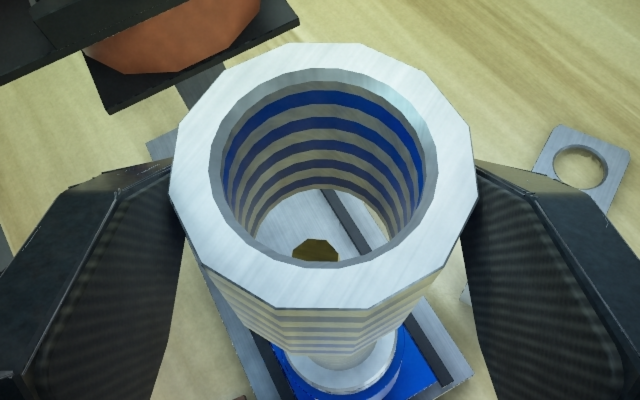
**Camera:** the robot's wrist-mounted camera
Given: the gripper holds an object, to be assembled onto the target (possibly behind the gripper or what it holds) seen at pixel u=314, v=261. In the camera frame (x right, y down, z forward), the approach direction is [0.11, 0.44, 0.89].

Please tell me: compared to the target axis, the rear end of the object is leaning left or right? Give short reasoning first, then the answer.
Leading end at [322, 252]
30 mm back along its center line: [322, 197]
If it were straight, that would be at [304, 194]
The difference has a component of 16.0 px right
At about 5.62 px/mm, that's 16.0 / 5.62 = 2.8 mm
Its rear end leans asin(2.8 / 30) = 5° that way, so its leading end points left
Answer: Right
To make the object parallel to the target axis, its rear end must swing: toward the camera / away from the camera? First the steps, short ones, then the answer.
Leading end at [322, 252]
30 mm back along its center line: [322, 197]
If it were straight, that would be at [304, 194]
The difference has a component of 8.4 px toward the camera
At about 4.99 px/mm, that's 8.4 / 4.99 = 1.7 mm
Its rear end leans asin(1.7 / 30) = 3° that way, so its leading end points away from the camera
Answer: Away
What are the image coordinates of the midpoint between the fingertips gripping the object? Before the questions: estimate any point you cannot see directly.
[322, 168]
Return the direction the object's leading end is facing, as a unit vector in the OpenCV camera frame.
[0.00, 0.42, 0.91]
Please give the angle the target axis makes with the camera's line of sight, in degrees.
21°
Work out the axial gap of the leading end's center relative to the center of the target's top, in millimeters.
4.5 mm
